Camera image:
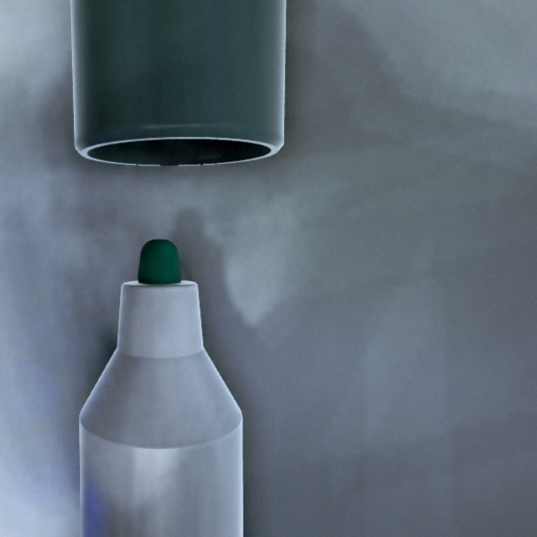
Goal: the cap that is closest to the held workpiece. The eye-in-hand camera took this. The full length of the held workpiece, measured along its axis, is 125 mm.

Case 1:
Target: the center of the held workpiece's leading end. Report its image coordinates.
[159, 239]

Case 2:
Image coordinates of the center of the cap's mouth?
[178, 154]

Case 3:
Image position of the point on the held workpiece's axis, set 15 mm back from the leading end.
[160, 399]

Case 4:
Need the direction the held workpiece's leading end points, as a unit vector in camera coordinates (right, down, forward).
[-0.01, -1.00, -0.02]

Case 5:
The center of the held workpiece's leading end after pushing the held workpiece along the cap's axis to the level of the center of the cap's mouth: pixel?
[158, 159]

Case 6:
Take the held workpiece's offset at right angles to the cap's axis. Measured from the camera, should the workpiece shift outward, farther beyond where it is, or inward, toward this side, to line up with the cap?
Inward

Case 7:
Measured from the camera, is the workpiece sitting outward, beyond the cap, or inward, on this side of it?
Outward

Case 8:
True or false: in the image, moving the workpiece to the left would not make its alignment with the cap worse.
False

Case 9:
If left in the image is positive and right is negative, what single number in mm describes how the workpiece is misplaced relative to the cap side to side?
+1.7 mm

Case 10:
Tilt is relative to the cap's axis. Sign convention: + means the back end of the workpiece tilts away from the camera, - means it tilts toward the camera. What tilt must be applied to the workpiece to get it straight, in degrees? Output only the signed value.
+4.2

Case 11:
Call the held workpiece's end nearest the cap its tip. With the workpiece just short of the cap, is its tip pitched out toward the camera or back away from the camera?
Back away from the camera

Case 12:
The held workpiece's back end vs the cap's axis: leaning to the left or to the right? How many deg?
0.1 degrees right

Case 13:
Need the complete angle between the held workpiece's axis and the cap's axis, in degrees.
4.2
